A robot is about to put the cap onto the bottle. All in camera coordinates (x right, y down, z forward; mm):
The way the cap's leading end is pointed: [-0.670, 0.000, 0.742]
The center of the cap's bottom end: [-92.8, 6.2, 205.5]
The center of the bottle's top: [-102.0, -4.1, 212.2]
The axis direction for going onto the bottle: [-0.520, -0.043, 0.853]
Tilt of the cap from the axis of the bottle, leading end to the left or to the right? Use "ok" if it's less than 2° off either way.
Left
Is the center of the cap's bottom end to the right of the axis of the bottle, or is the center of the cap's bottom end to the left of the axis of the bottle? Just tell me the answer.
Right
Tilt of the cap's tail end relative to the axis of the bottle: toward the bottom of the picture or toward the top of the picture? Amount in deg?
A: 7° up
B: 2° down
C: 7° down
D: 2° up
D
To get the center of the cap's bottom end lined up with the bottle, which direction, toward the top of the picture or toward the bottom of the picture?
Up
